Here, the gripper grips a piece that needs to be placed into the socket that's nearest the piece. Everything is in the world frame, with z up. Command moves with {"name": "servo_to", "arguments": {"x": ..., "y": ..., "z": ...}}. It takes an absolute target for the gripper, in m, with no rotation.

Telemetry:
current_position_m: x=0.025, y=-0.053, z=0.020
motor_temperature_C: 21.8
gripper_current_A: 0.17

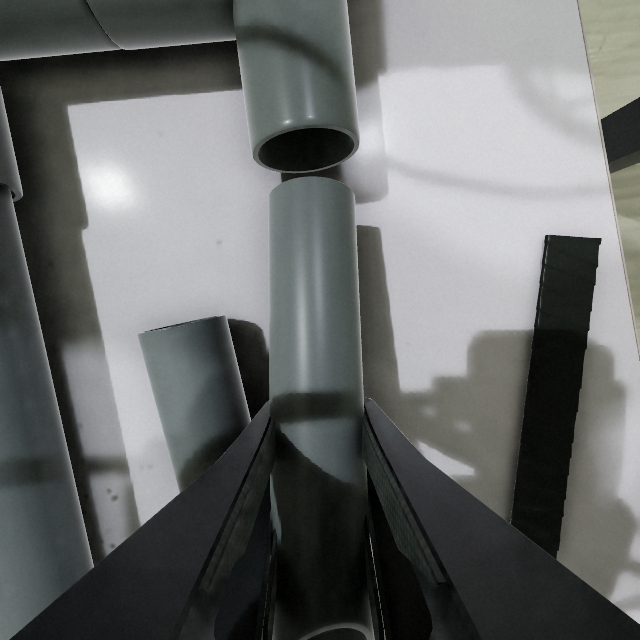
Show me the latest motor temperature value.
21.8 C
